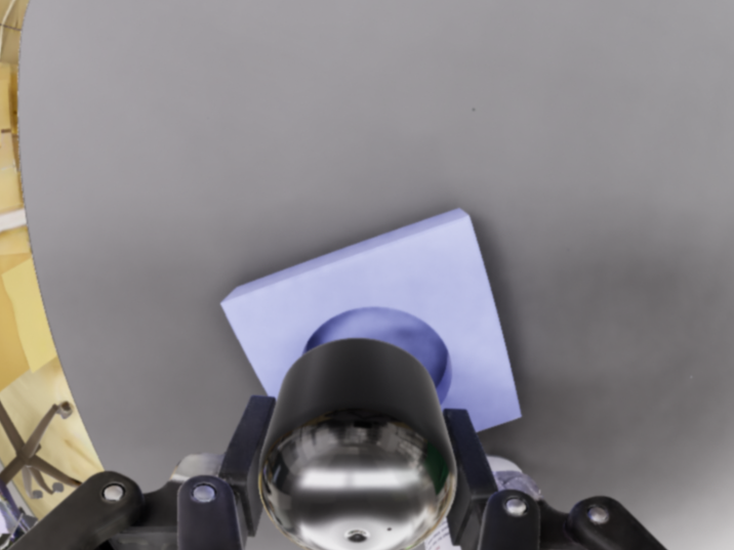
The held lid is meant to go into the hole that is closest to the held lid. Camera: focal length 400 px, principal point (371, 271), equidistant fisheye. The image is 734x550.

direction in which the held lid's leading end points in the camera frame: [-0.02, -0.29, 0.96]
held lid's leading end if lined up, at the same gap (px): (374, 397)
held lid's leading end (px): (357, 407)
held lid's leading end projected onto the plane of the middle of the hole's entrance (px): (360, 387)
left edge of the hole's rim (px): (299, 370)

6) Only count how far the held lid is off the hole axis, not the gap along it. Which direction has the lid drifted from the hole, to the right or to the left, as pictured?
It has drifted to the left.

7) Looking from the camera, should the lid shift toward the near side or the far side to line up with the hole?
Near side

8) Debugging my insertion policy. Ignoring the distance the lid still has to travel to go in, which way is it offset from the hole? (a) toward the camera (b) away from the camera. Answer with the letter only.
b
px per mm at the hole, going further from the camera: 2.4

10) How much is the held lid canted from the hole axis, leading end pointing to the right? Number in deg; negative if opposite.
-3

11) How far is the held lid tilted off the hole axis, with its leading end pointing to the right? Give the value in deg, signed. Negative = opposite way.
-3
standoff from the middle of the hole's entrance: 12 mm
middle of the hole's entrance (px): (375, 377)
